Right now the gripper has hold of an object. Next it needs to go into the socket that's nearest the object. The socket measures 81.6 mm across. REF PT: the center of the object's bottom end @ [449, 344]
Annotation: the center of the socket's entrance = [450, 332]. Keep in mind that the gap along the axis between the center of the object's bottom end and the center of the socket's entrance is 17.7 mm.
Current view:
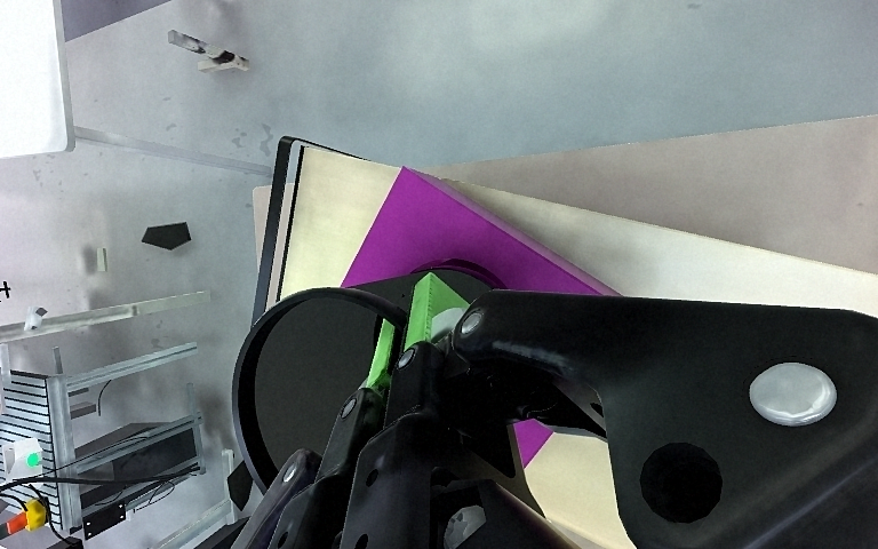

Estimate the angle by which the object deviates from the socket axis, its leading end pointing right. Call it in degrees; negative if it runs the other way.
0

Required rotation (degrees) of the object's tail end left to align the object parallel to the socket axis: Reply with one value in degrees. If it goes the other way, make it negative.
0

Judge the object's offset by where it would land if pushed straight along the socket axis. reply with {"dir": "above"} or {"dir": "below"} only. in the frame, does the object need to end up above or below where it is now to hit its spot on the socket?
{"dir": "above"}

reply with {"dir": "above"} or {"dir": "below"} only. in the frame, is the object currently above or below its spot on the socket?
{"dir": "below"}

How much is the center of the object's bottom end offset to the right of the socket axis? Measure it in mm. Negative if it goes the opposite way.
6.2

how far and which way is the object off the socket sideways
6.2 mm right
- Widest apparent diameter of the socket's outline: 149 px
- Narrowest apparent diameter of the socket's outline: 134 px
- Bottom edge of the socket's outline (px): [450, 403]
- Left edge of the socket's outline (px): [386, 326]
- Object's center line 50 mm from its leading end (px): [405, 374]
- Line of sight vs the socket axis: 24°
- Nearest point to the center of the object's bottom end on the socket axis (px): [438, 339]
